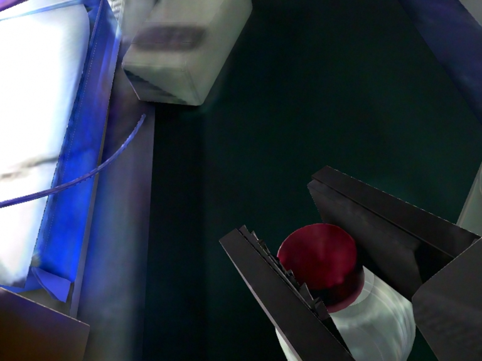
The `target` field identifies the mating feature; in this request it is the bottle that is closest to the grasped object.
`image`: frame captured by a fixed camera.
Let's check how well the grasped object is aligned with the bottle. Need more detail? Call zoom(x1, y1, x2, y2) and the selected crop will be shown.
zoom(230, 191, 400, 361)
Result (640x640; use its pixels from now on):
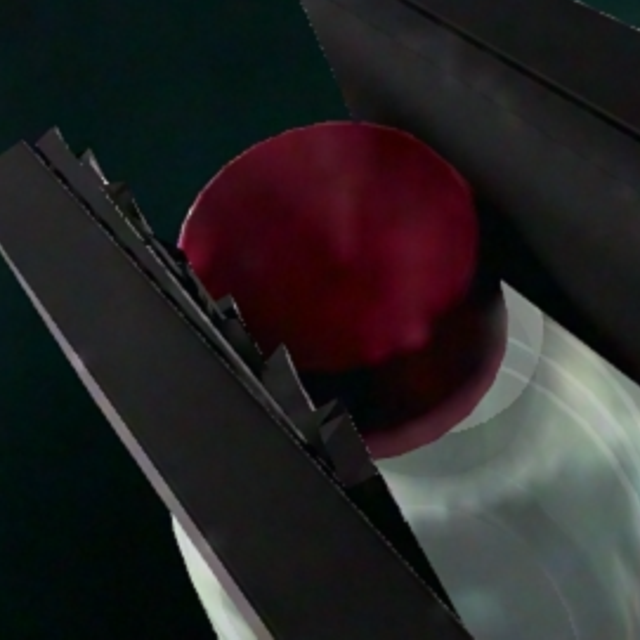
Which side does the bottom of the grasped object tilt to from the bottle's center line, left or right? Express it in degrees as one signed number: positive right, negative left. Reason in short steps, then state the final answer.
Bottom at [358, 331]
10 mm back along its center line: [334, 265]
If it were straight, that would be at [352, 282]
The difference has a component of 17.4 px left
At about 12.47 px/mm, that's 17.4 / 12.47 = 1.4 mm
Its back end leans asin(1.4 / 10) = 8° that way, so its bottom points right
Answer: 8
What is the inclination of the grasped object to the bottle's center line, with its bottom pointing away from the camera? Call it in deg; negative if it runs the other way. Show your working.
Bottom at [358, 331]
10 mm back along its center line: [334, 265]
If it were straight, that would be at [352, 282]
The difference has a component of 18.6 px away from the camera
At about 11.37 px/mm, that's 18.6 / 11.37 = 1.6 mm
Its back end leans asin(1.6 / 10) = 9° that way, so its bottom points toward the camera
Answer: -9
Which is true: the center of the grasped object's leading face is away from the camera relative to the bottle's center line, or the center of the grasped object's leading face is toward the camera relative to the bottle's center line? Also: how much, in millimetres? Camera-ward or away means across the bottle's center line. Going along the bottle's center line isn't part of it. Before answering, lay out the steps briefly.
Bottom at [358, 331], bottle at [418, 317]
Gap along the axis ≈ 9.8 mm
Pushed straight on, it lands at [363, 374]
Its miss has a component of 55.8 px toward the camera
Scale that way ≈ 10.4 px/mm
Offset = 55.8 / 10.4 = 5.4 mm
Answer: toward, 5.4 mm
